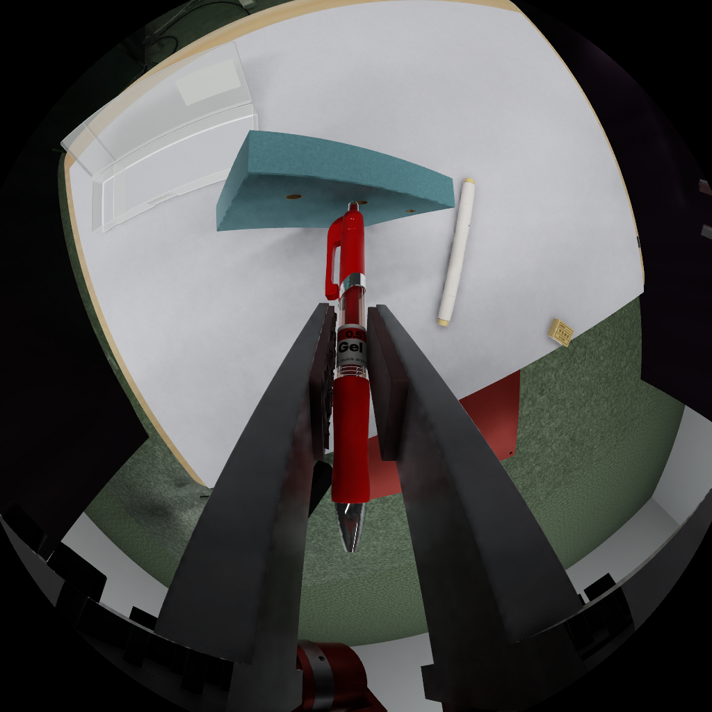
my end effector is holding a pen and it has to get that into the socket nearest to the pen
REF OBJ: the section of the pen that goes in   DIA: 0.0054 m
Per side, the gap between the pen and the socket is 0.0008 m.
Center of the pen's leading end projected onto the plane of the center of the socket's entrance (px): x=353, y=201
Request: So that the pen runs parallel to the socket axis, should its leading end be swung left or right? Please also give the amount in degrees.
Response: Left, 1°
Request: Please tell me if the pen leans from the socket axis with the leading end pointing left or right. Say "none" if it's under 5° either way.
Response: none
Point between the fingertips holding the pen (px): x=351, y=331
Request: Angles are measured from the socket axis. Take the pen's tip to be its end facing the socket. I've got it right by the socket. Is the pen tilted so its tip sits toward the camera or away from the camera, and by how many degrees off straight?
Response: Tip away from the camera, 41°
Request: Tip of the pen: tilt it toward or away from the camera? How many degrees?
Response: Toward, 41°
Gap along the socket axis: 2 mm
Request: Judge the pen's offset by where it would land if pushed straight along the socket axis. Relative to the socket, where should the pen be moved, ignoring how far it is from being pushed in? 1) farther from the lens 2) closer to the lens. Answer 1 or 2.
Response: 1
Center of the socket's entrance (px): x=360, y=202
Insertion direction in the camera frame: [-0.05, -0.95, -0.30]
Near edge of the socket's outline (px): x=360, y=201
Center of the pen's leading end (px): x=353, y=204
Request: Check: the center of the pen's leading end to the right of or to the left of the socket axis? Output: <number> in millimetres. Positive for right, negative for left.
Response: -4
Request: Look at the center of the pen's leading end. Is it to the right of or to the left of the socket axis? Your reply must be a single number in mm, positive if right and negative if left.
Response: -4
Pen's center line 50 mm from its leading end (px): x=352, y=272
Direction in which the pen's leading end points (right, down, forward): [0.00, -0.92, 0.40]
